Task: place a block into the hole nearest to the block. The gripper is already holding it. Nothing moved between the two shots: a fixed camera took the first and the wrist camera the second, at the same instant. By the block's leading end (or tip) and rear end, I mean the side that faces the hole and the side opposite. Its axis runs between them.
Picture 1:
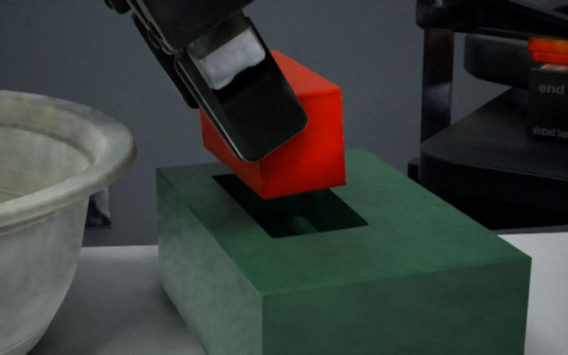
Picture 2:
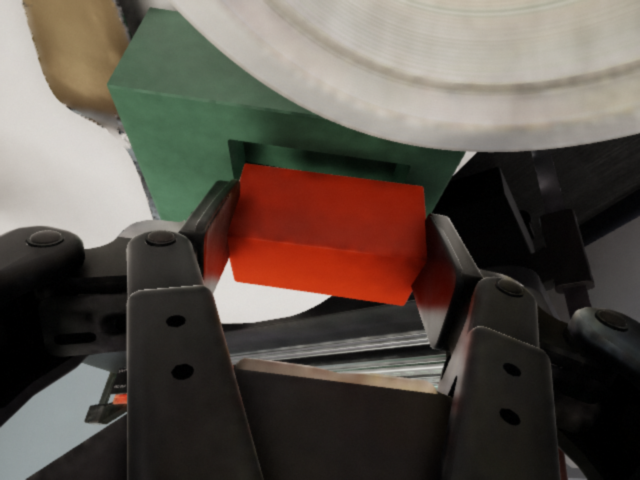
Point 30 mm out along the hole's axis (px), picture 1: (290, 104)

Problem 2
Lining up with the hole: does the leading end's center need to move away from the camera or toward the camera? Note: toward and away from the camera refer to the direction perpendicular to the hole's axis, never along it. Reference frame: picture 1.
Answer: Toward

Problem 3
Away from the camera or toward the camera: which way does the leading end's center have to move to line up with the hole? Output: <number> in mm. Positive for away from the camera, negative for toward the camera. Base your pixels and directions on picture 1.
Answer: -4.4
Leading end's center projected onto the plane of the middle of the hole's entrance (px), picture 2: (332, 180)
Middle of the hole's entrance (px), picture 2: (315, 183)
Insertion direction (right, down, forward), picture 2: [0.10, -0.85, 0.52]
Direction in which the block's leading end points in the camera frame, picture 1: [0.05, 0.94, 0.33]
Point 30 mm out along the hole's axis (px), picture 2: (305, 255)
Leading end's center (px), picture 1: (274, 165)
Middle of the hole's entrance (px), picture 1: (289, 199)

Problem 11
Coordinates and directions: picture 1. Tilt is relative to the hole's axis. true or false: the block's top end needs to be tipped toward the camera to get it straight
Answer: false

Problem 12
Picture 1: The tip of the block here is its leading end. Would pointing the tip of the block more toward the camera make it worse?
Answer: No
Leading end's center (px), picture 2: (330, 202)
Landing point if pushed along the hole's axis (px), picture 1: (274, 194)
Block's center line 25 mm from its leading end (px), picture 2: (322, 262)

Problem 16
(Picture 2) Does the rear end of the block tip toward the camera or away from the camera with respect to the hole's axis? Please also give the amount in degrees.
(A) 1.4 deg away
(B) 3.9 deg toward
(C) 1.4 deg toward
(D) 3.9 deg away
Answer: B

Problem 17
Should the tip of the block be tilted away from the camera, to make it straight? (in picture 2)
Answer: No
